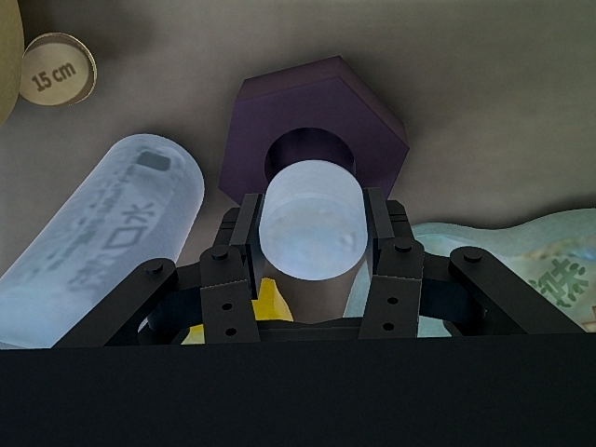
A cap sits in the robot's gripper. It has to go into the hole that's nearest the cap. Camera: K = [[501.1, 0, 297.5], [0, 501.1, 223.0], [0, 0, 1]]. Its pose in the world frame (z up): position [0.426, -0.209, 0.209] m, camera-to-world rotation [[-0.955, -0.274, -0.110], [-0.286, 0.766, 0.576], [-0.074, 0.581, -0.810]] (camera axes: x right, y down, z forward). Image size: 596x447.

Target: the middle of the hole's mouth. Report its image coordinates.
(309, 169)

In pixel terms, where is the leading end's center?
(314, 202)

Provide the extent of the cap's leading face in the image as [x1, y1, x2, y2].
[266, 158, 364, 241]

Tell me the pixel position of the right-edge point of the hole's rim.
(355, 174)

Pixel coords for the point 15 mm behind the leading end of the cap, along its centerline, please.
(313, 224)

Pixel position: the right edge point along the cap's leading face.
(363, 206)

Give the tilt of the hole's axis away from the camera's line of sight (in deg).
30°

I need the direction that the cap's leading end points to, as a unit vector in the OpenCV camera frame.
[0.06, -0.58, 0.81]

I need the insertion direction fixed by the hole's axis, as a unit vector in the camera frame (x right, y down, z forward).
[0.07, -0.58, 0.81]

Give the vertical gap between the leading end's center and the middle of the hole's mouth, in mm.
24.3 mm

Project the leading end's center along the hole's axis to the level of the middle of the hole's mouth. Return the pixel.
(317, 170)

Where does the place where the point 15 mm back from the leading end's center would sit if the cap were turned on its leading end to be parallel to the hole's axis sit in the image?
(312, 225)

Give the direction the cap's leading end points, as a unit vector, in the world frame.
[0.02, 0.01, -1.00]

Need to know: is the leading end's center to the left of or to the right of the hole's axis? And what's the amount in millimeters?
Right, 3.2 mm

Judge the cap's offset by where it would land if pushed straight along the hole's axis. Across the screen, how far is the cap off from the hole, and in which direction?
3.2 mm to the right

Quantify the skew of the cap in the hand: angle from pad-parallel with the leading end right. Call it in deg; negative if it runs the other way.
2

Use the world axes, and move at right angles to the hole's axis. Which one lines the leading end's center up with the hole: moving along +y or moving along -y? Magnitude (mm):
+y, 0.7 mm

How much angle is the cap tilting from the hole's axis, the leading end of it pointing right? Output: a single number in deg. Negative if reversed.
-1

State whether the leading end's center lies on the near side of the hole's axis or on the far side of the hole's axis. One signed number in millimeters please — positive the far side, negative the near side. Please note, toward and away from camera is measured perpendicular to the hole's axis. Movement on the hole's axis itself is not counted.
0.0
